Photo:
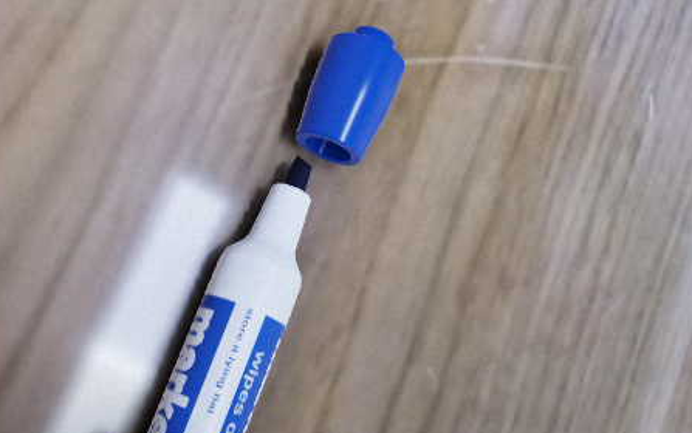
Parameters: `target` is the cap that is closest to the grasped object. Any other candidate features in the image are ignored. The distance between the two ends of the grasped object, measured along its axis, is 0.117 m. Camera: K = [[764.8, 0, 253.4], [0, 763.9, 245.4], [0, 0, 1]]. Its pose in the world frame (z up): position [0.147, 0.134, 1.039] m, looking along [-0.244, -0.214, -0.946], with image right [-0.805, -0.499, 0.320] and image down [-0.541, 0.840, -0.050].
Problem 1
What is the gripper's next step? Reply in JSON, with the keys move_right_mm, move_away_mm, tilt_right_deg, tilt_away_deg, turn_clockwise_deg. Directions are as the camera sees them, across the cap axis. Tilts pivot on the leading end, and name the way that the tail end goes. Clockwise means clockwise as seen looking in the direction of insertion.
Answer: {"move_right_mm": 4.4, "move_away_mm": -1.3, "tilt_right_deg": -1, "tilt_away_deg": 1, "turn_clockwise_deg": 0}
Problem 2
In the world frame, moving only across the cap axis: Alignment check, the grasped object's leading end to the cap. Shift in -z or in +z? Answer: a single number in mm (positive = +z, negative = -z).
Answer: 2.6
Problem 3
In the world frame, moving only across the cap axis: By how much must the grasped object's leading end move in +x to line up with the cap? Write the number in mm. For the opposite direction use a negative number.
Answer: -3.8
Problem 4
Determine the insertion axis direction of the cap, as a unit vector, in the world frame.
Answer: [0.14, -0.99, 0.00]
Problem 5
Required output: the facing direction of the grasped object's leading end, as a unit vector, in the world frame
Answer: [0.15, -0.99, -0.02]
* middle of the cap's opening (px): [327, 149]
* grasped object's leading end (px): [303, 155]
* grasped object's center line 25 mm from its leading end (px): [261, 260]
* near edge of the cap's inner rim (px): [331, 142]
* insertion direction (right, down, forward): [0.38, -0.91, 0.18]
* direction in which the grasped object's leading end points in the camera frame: [0.37, -0.91, 0.20]
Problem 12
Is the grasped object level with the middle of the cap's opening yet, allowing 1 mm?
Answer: no
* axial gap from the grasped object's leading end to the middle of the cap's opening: 2.9 mm
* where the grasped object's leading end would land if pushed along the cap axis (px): [307, 143]
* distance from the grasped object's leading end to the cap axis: 4.6 mm
